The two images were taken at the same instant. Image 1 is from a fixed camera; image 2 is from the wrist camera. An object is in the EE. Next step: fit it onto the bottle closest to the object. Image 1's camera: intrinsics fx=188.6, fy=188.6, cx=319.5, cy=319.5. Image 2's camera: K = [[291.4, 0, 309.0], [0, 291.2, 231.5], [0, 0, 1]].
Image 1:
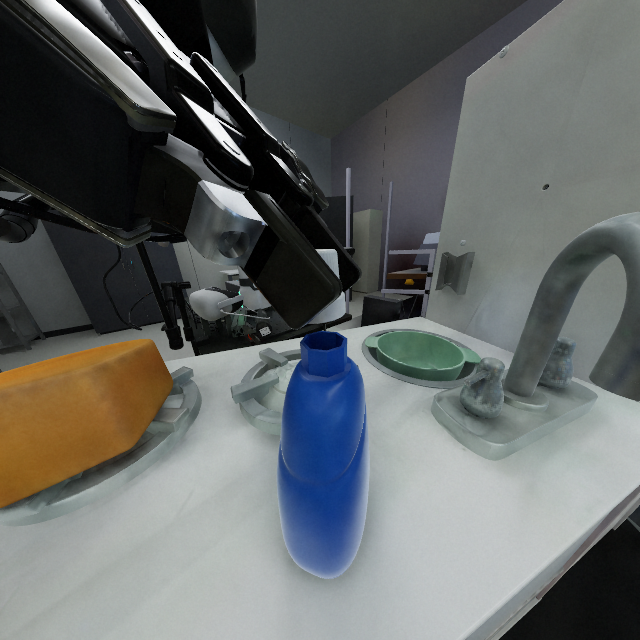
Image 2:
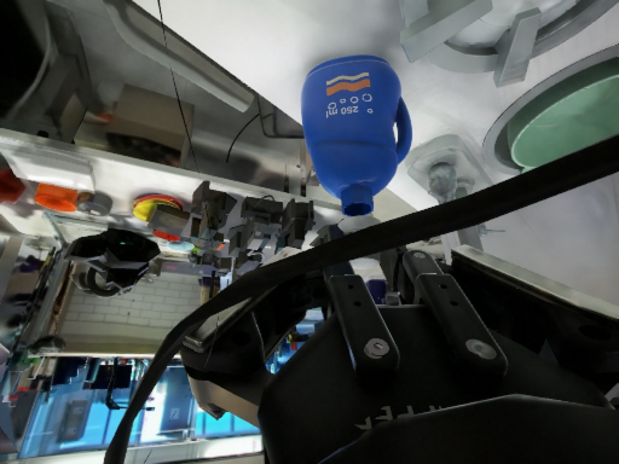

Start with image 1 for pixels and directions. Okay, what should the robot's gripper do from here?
Shift the object 4 mm right and 1 mm to the near side. Then guide it straight on.
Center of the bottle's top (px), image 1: (323, 340)
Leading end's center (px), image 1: (313, 312)
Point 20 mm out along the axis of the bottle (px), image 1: (322, 293)
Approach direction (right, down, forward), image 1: [0.04, 0.94, 0.35]
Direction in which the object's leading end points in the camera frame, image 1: [0.04, 0.93, 0.36]
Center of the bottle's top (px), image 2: (357, 209)
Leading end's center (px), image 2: (359, 225)
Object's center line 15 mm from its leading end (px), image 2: (361, 249)
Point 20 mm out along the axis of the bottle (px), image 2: (360, 240)
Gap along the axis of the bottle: 12 mm
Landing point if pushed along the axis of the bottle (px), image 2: (357, 206)
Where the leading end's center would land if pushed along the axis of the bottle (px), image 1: (315, 339)
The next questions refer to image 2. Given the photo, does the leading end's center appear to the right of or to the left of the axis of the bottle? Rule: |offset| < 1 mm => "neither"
neither
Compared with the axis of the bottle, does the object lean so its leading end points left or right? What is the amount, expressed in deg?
0.9° right
